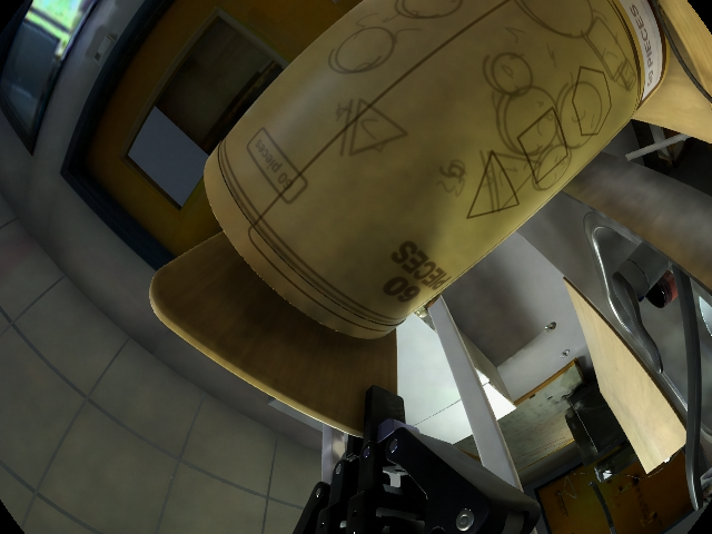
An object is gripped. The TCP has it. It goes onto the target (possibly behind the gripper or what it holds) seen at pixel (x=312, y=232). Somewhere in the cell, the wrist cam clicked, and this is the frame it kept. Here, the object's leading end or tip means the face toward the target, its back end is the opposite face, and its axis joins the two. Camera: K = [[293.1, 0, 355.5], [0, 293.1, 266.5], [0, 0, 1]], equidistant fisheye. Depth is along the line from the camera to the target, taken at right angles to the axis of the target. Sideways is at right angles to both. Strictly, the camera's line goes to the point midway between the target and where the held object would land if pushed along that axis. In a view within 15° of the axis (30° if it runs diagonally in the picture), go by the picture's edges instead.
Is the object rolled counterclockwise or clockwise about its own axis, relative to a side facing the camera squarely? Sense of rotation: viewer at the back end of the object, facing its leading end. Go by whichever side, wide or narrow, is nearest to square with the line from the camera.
clockwise
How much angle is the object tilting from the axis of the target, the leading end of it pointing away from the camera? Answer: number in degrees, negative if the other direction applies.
-1
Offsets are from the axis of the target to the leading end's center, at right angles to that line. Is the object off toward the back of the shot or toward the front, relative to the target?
Toward the back
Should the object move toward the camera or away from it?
toward
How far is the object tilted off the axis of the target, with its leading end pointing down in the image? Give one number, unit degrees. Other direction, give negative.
-13
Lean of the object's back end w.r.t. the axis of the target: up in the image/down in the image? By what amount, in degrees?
down, 13°
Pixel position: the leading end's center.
[318, 270]
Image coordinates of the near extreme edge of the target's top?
[253, 274]
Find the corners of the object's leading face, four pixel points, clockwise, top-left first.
[131, 284], [286, 196], [393, 264], [400, 443]
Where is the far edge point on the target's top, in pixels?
[338, 214]
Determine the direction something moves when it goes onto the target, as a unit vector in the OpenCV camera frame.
[0.72, -0.62, -0.32]
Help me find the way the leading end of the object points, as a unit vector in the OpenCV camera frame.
[0.54, -0.76, -0.37]
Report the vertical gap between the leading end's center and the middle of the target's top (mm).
21.2 mm
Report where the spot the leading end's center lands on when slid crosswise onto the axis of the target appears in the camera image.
[293, 251]
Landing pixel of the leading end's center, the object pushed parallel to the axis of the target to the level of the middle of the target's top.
[337, 253]
